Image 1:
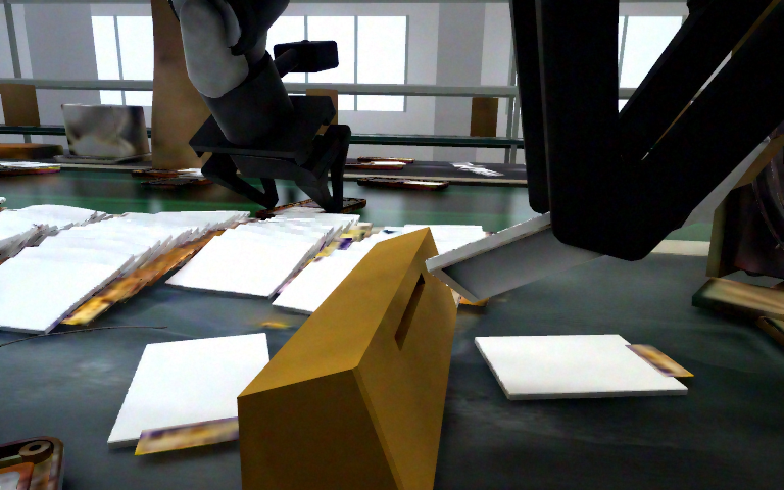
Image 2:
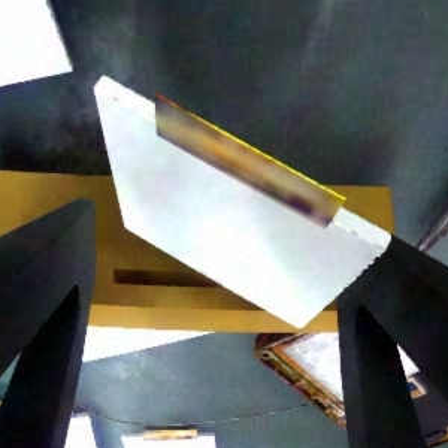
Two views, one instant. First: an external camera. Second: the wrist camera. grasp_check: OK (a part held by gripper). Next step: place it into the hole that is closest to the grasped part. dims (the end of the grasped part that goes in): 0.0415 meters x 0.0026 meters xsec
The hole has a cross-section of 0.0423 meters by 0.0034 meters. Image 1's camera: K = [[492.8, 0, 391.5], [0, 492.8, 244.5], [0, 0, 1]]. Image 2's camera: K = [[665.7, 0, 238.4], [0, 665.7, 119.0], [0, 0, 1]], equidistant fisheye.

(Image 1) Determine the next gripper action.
Tilt the part's tail end 6° toward the bottom of the picture, pivoting on its leading end. Roll it 30° anticlockwise, as seen from its tail end. Shift the part 2 mm toward the bottom of the picture. Then push it straight in.

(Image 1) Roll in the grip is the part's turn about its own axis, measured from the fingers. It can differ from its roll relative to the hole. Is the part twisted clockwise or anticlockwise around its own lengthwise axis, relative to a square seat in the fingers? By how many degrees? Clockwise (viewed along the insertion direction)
27° clockwise

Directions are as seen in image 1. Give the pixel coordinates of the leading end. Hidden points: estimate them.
(450, 286)

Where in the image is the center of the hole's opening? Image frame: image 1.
(412, 305)

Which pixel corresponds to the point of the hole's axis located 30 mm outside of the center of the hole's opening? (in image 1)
(545, 268)

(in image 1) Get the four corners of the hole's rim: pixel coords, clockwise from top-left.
(421, 271), (425, 283), (400, 353), (394, 336)

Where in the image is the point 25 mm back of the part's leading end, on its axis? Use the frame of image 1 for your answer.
(561, 243)

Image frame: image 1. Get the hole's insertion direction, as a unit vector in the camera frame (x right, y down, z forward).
[-0.93, 0.29, 0.24]

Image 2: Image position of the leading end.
(213, 274)

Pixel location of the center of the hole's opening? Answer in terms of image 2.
(211, 280)

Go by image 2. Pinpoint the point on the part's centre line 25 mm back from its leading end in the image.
(221, 241)

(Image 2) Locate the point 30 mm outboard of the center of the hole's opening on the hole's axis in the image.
(221, 227)

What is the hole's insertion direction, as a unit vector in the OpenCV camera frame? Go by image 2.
[-0.10, 0.53, 0.85]

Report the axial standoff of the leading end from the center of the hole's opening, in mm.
10

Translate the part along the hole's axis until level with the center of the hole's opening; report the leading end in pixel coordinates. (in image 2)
(210, 288)

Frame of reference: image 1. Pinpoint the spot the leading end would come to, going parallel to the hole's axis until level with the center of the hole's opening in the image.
(410, 297)
